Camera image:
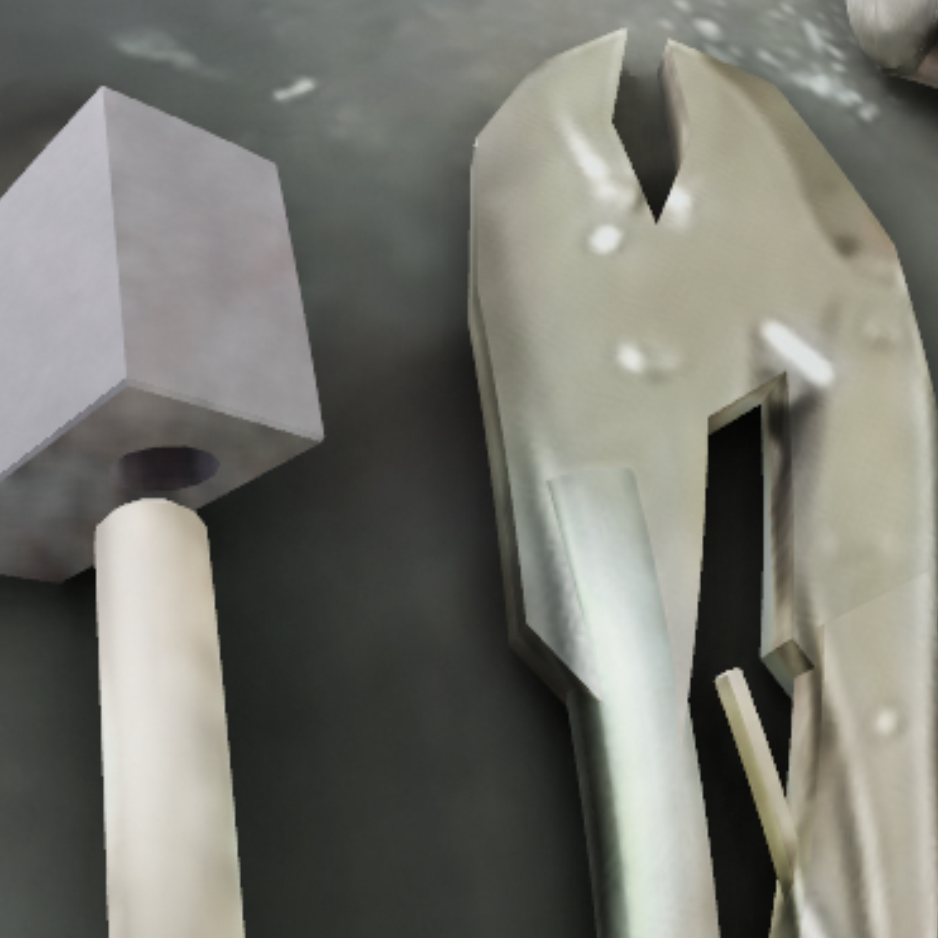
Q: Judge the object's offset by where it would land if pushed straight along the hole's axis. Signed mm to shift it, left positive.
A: -1.8 mm
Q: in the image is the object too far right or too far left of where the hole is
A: too far left
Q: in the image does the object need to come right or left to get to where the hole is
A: right
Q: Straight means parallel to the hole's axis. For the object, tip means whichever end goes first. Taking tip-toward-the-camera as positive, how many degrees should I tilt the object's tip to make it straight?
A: 13 degrees
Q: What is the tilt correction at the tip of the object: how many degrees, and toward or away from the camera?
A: 13° toward the camera
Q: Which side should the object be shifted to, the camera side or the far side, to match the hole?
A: The far side, 7.3 mm.
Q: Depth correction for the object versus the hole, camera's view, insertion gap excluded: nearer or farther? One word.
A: farther
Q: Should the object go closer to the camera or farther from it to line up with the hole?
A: Farther
